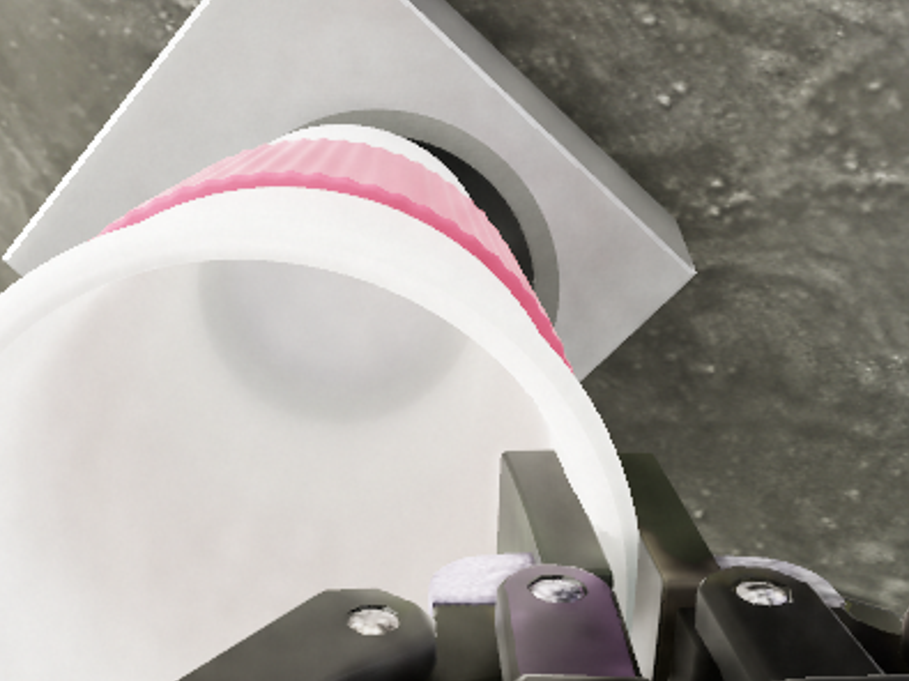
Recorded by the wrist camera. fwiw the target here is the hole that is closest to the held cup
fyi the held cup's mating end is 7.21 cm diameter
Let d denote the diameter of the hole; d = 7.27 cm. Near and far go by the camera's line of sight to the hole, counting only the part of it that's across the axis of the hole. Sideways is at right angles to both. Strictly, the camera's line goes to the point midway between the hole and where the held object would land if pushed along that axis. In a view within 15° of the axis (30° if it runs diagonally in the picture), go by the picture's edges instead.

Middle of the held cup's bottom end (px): (342, 273)
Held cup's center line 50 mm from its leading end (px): (325, 334)
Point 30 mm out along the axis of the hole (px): (360, 328)
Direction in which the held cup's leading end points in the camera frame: [0.09, -0.35, 0.93]
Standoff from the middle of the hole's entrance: 3.9 mm
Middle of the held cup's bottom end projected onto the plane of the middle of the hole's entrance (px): (344, 268)
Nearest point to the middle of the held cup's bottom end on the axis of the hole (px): (375, 295)
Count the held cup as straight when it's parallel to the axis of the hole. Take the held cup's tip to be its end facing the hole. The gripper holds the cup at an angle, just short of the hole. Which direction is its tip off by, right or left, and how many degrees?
Left, 4 degrees
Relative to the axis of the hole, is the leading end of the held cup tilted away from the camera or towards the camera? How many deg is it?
Away, 3 deg
